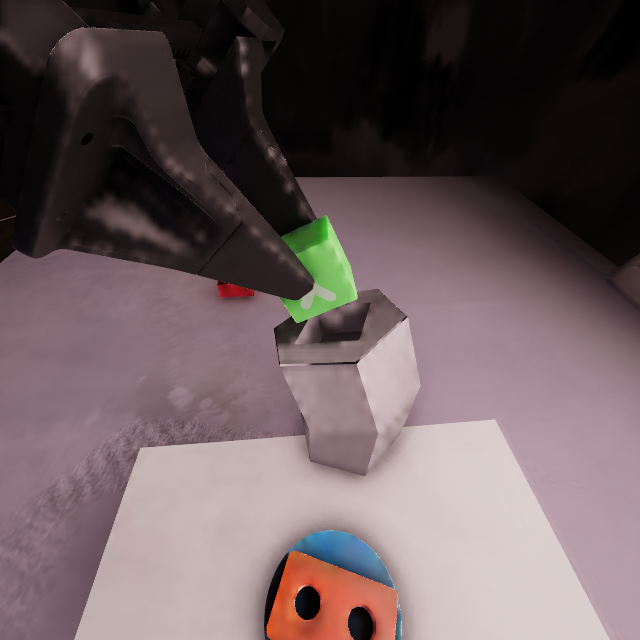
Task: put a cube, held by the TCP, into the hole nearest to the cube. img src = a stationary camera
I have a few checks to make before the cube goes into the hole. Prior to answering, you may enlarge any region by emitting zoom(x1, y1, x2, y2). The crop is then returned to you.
zoom(270, 210, 430, 370)
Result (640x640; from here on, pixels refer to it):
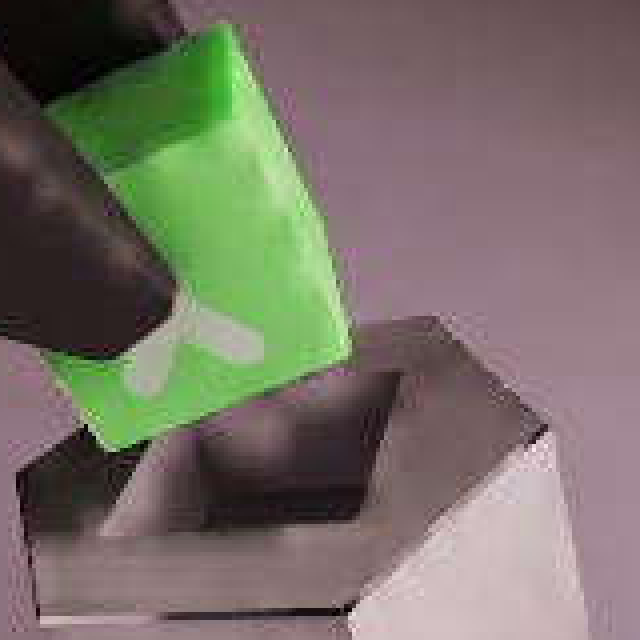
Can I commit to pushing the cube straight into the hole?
Not yet. Tilt the cube's back end 9.4° right and 4.8° to the far side, pivoting on its leading end. Twist it 16.4° clockwise, as seen from its back end. Then push it straight in.
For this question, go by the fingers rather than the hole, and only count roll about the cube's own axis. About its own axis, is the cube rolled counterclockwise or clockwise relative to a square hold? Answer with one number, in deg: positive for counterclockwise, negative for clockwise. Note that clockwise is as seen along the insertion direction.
+12.5
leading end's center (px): [222, 337]
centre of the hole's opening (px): [256, 449]
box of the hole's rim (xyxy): [96, 368, 404, 538]
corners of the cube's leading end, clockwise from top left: [116, 321], [325, 230], [354, 358], [106, 458]
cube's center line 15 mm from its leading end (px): [159, 224]
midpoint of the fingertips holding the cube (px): [176, 234]
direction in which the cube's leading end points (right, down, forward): [0.43, 0.72, 0.54]
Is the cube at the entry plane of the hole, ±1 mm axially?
no
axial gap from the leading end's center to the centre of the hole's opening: 14.9 mm
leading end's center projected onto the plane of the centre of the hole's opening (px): [259, 451]
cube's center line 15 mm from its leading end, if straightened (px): [180, 210]
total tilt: 10.6°
